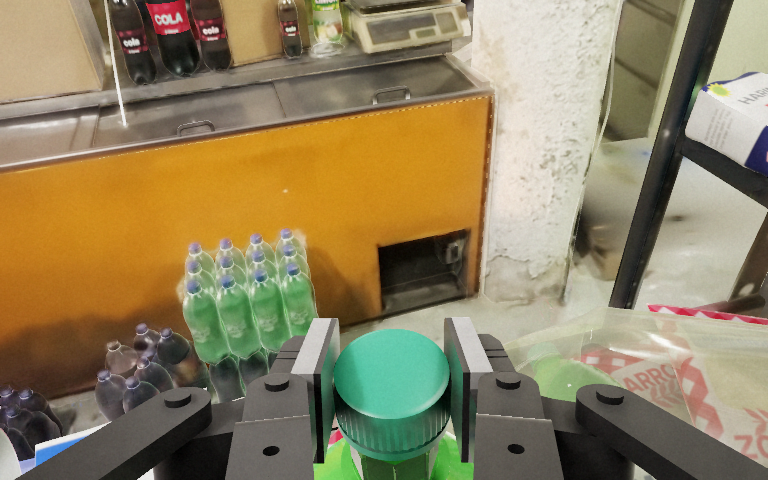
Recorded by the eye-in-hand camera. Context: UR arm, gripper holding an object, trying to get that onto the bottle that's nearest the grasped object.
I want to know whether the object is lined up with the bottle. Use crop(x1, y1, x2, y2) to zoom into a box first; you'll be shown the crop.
crop(330, 290, 520, 480)
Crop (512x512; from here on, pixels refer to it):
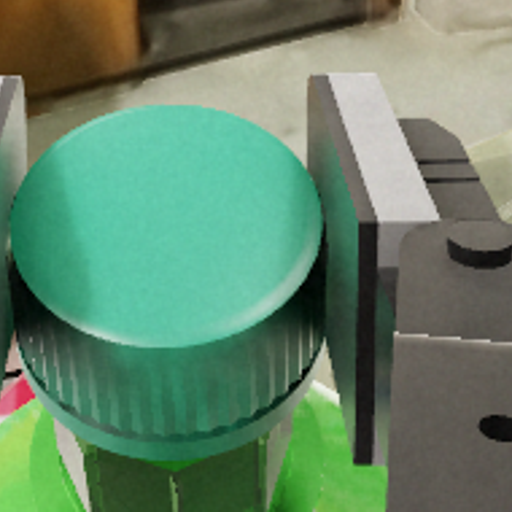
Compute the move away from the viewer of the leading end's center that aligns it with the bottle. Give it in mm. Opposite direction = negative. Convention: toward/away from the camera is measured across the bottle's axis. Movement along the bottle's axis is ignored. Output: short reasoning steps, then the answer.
Leading end at (171, 319), bottle at (171, 370)
Gap along the axis ≈ 10.6 mm
Pushed straight on, it lands at (175, 382)
Its miss has a component of 12.7 px toward the viewer
Scale that way ≈ 8.19 px/mm
Offset = 12.7 / 8.19 = 1.6 mm
Answer: +1.6
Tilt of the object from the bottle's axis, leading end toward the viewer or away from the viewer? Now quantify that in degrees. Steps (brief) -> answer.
If it were straight, the object would be seen about 37° from end-on
It's seen about 37° from end-on
Its rear end leans 37 - 37 = 0°
Answer: 0°
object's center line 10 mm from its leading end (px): (167, 254)
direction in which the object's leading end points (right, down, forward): [0.05, 0.81, 0.58]
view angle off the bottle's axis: 35°
